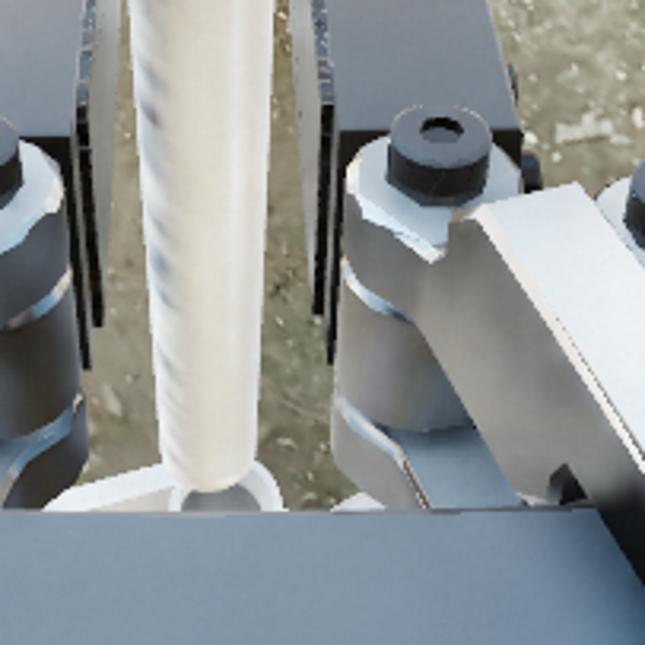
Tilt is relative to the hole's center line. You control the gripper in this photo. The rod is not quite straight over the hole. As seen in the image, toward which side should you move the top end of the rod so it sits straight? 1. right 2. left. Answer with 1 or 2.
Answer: 1
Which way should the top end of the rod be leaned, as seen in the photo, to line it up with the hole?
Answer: Right
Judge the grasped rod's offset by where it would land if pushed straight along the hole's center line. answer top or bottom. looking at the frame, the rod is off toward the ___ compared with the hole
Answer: top
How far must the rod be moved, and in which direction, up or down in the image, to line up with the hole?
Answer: 4.8 mm down
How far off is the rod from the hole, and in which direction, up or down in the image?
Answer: 4.8 mm up
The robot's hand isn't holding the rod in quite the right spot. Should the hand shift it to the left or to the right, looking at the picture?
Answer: It should shift it to the right.
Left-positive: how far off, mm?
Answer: 4.0 mm
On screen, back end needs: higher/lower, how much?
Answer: Lower, 13°
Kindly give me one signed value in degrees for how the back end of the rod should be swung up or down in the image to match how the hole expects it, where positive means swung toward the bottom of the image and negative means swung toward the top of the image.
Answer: +13°
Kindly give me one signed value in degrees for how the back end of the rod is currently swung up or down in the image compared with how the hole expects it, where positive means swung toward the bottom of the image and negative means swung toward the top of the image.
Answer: -13°
